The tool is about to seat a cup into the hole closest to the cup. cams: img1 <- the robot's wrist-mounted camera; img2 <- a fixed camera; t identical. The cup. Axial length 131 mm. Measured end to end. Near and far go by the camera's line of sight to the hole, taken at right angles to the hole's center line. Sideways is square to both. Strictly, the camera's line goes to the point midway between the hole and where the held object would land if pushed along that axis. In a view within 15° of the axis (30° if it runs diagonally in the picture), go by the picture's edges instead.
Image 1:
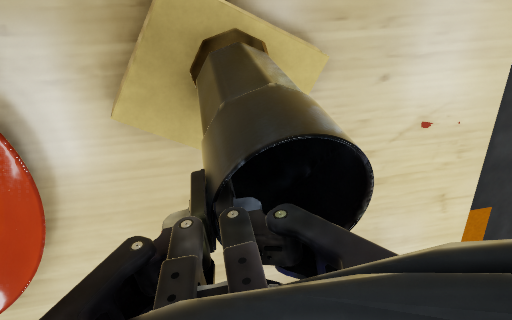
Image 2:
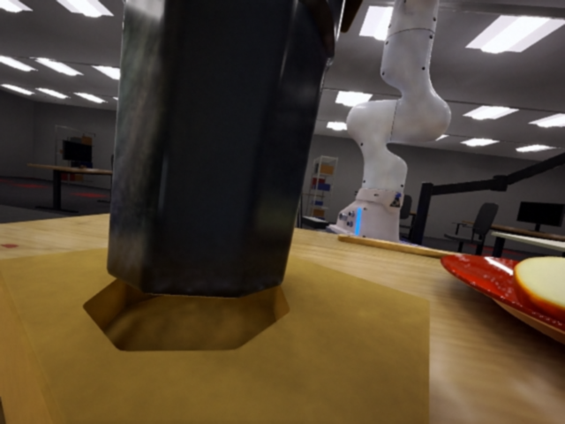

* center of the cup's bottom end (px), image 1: [235, 79]
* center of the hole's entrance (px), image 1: [232, 72]
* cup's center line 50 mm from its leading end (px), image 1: [252, 115]
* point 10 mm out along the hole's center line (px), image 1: [235, 76]
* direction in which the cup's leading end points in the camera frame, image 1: [-0.24, -0.58, 0.78]
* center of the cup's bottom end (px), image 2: [205, 272]
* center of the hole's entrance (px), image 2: [202, 289]
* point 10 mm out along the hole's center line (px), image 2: [205, 260]
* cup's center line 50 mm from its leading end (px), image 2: [225, 132]
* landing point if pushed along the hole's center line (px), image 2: [204, 284]
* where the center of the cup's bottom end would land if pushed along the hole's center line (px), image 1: [234, 77]
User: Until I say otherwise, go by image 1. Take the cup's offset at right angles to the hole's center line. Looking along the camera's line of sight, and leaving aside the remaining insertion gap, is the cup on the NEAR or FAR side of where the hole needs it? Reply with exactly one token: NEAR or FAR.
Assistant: FAR
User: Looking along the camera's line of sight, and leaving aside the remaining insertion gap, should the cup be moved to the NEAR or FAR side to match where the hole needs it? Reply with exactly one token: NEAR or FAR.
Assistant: NEAR
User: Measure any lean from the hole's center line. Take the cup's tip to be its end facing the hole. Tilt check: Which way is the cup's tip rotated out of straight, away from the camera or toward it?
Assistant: The tip is rotated 8° toward the camera.
